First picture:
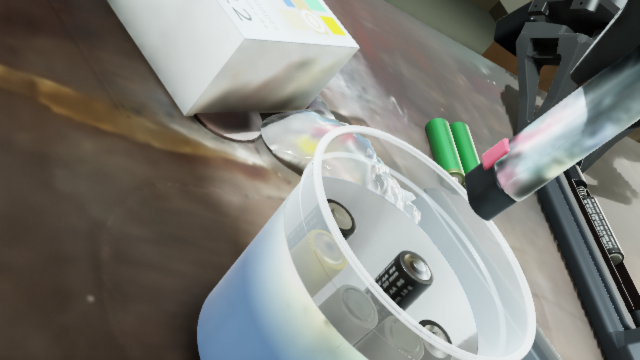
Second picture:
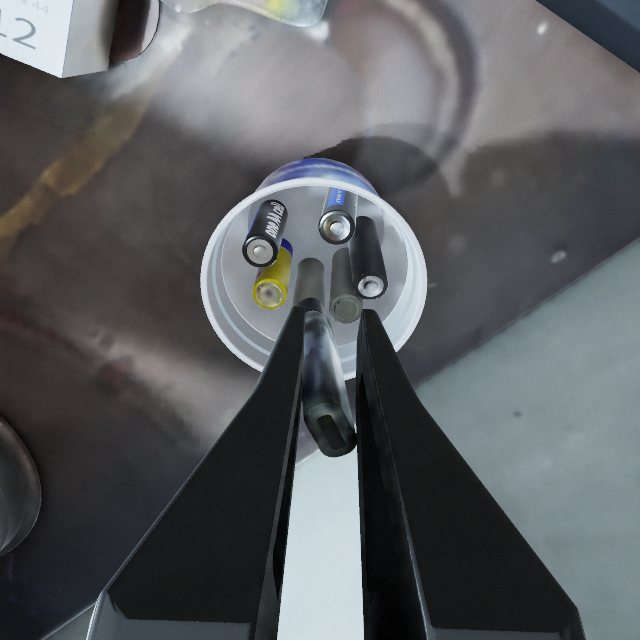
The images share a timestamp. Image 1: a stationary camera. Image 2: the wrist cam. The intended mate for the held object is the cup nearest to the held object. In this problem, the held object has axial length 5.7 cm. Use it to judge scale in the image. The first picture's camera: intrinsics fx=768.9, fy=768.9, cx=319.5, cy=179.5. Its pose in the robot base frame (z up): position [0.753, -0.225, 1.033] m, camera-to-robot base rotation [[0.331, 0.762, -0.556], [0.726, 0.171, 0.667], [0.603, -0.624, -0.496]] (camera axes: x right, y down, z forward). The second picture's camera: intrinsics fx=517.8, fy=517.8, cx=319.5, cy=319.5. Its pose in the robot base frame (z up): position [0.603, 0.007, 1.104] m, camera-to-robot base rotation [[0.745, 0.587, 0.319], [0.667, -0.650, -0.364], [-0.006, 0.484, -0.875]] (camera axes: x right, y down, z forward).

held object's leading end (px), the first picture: (475, 198)
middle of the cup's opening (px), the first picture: (431, 234)
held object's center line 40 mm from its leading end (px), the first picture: (602, 107)
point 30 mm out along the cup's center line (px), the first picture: (508, 167)
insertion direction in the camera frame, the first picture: [-0.60, 0.62, 0.50]
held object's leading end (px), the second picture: (313, 318)
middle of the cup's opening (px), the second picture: (313, 292)
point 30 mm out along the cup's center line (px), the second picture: (312, 334)
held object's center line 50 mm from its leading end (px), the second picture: (328, 413)
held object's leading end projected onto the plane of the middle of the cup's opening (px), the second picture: (314, 294)
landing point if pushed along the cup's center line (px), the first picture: (431, 236)
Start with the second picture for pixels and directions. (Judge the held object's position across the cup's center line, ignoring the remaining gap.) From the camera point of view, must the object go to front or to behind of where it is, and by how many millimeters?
To front, 1 mm
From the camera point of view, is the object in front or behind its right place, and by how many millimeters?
Behind, 1 mm
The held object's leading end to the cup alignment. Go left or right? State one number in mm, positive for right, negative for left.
0
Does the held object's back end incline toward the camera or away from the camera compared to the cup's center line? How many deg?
toward, 1°
